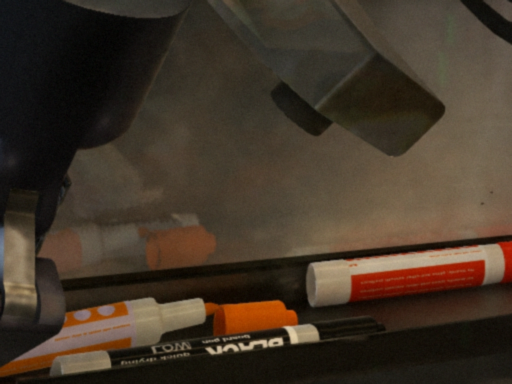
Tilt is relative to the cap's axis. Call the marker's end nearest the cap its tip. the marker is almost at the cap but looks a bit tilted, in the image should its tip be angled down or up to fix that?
its tip should be angled down.

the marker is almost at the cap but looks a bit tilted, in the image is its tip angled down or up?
its tip is angled up.

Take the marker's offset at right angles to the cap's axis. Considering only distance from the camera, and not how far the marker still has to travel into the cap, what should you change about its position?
Move it farther from the camera

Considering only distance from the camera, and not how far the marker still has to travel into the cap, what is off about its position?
It is too close to the camera

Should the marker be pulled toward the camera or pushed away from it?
pushed

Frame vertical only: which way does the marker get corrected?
Toward the bottom
